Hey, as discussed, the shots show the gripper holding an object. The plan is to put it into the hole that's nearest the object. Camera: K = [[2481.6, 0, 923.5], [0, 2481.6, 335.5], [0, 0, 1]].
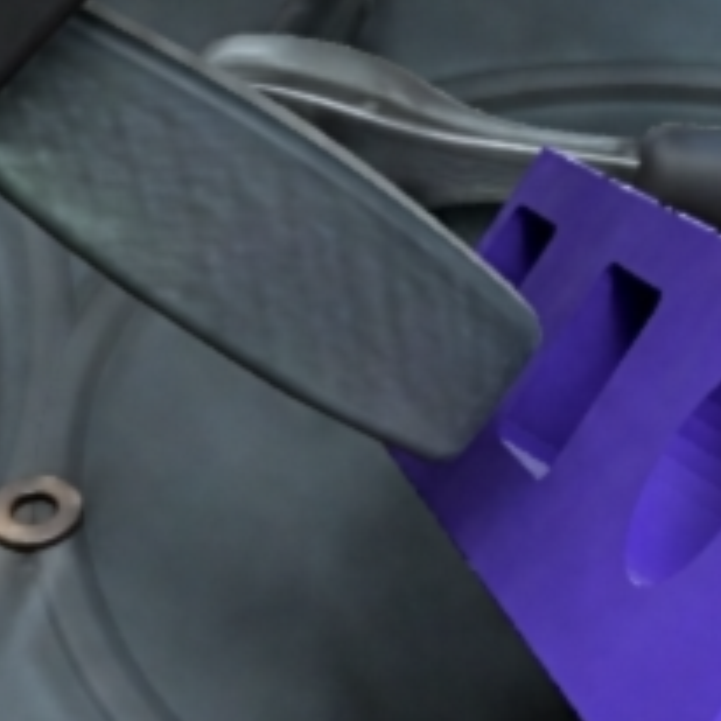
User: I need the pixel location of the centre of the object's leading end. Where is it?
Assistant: (494, 387)
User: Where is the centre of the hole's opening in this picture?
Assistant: (577, 366)
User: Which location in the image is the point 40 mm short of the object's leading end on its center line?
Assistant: (128, 146)
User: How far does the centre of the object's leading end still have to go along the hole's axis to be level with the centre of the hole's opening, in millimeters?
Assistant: 7 mm
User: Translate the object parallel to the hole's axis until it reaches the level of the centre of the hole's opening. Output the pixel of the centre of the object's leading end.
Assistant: (553, 424)
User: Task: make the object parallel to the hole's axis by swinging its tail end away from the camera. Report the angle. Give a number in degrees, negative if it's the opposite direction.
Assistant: 0
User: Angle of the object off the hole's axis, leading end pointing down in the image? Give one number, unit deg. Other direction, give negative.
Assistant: 2
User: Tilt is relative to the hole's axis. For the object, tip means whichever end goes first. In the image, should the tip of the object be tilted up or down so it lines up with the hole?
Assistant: up
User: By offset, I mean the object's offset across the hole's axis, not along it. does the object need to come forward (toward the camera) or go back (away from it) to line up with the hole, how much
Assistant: back, 4 mm
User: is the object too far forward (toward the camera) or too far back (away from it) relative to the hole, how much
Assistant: too far forward, 4 mm
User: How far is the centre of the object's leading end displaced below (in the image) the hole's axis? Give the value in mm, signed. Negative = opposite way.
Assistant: 6
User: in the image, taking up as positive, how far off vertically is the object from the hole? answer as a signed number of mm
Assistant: -6 mm
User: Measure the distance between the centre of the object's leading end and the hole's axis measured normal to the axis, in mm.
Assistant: 7 mm
